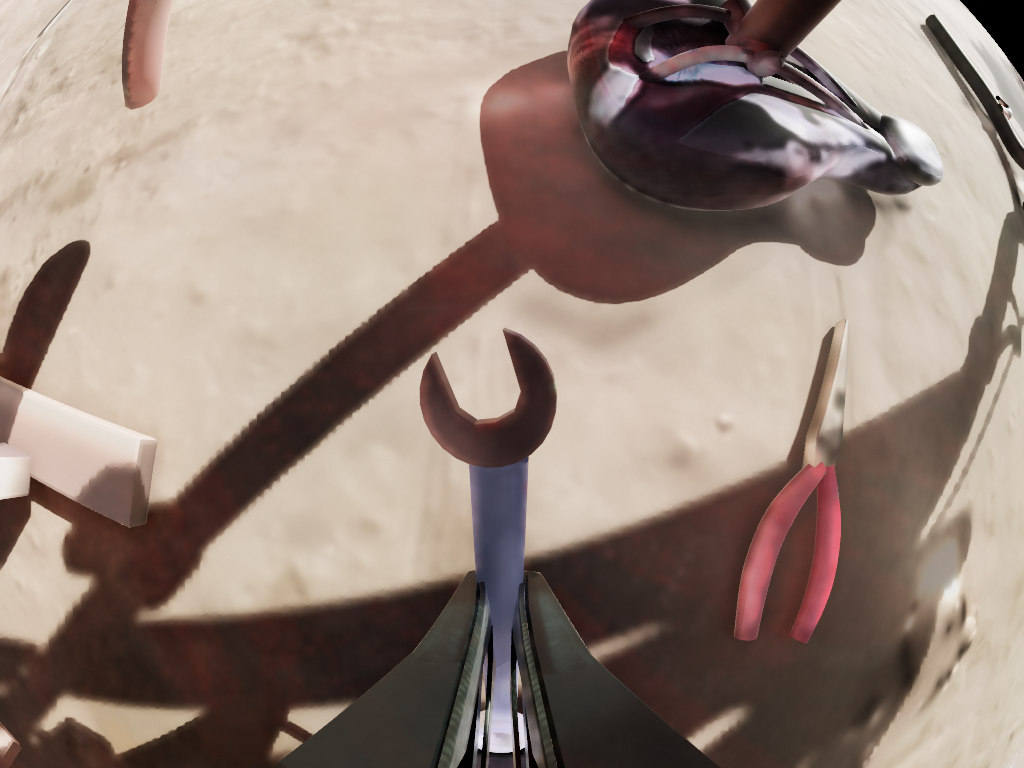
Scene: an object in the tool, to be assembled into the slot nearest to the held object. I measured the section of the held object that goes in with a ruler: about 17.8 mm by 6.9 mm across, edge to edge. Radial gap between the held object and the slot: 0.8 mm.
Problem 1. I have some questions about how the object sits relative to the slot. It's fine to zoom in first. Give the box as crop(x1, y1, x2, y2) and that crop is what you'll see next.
crop(410, 588, 590, 768)
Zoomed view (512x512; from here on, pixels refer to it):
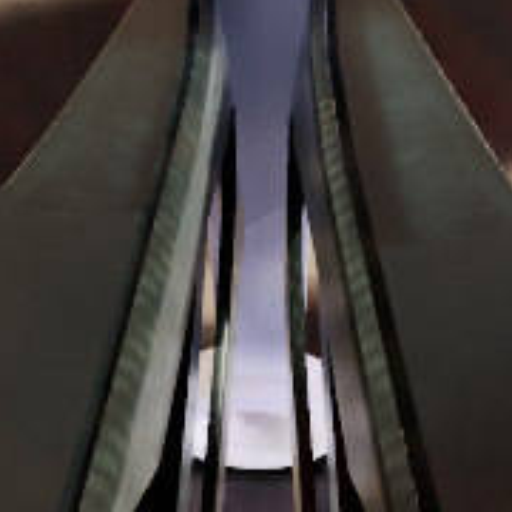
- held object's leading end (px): (257, 444)
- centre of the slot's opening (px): (253, 442)
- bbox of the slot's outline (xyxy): [164, 406, 343, 474]
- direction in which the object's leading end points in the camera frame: [0.00, 0.94, 0.34]
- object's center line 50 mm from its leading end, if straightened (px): (322, 194)
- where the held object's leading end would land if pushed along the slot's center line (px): (253, 456)
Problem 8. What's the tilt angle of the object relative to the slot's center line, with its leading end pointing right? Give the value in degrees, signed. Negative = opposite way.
7
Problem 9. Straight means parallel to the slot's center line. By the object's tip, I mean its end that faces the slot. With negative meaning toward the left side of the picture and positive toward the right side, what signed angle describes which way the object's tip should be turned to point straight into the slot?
-7°
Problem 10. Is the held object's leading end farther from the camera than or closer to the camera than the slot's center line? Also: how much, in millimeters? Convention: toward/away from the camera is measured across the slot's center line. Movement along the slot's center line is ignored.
closer, 2 mm
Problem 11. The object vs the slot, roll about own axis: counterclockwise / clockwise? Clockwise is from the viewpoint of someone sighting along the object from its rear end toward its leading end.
clockwise
